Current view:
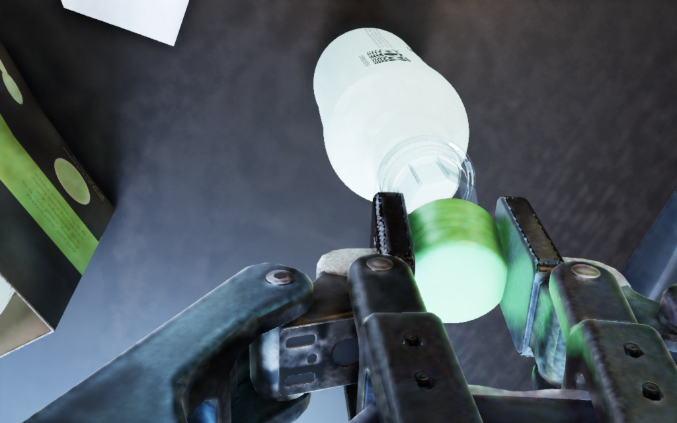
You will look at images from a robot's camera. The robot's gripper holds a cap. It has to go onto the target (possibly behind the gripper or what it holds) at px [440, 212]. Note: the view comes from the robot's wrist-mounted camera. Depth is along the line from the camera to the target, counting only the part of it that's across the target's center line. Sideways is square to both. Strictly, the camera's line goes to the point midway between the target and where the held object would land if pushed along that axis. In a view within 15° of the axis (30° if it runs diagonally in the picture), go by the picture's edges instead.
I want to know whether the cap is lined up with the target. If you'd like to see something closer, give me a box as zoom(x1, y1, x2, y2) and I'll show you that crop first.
zoom(340, 120, 550, 330)
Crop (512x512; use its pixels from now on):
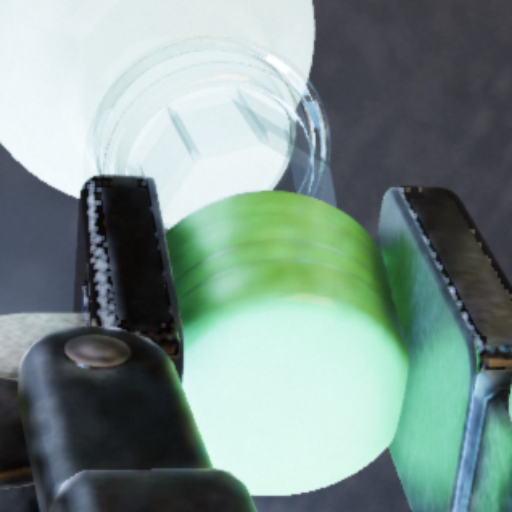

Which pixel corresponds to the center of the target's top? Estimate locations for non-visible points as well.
(245, 224)

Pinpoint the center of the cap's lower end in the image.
(259, 291)

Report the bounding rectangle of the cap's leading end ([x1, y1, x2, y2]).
[134, 184, 385, 389]

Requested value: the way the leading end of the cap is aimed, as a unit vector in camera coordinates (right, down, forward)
[0.02, -0.55, 0.83]

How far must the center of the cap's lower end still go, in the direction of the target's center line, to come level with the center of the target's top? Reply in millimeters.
3.2 mm

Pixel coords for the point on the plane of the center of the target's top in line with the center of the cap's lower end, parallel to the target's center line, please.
(252, 278)

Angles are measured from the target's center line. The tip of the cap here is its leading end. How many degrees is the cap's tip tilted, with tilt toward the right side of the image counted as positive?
10°

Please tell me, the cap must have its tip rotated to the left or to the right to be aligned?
To the left.

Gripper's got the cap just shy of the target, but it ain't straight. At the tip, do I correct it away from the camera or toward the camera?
Away

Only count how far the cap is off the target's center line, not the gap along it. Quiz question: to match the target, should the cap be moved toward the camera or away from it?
Toward it

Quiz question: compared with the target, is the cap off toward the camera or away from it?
Away from it
